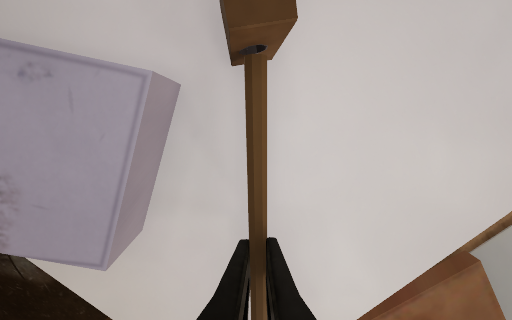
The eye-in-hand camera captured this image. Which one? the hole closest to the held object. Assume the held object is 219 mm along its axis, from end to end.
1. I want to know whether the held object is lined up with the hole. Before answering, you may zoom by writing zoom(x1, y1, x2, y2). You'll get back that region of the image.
zoom(190, 0, 310, 120)
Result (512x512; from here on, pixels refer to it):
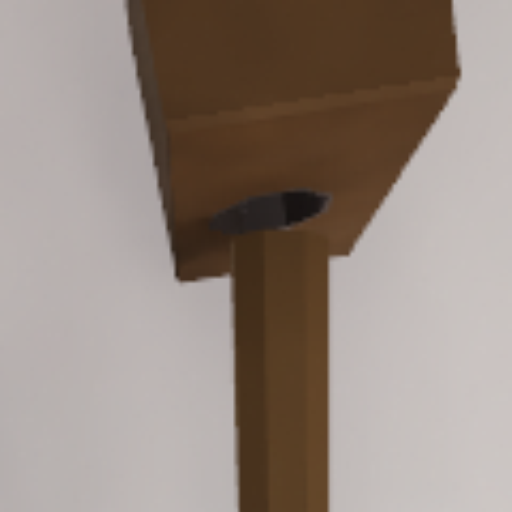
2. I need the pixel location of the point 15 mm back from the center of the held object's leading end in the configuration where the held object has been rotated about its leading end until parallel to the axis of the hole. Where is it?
(307, 416)
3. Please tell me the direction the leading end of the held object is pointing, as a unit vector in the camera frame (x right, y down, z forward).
[-0.01, -0.97, -0.24]
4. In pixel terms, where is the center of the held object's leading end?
(279, 242)
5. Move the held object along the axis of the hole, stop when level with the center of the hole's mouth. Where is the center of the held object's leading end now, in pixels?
(273, 207)
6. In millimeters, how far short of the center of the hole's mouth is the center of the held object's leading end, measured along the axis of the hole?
2.9 mm
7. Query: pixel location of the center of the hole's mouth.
(271, 213)
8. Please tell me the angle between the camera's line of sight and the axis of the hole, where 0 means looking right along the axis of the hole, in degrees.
74.4 degrees
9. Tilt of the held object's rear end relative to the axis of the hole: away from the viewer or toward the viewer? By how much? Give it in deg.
away, 0.3 degrees
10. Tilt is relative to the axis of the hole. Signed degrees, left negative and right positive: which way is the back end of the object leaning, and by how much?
-9.3°
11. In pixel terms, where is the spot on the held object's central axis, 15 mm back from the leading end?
(281, 418)
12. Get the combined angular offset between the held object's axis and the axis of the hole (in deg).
9.3 degrees
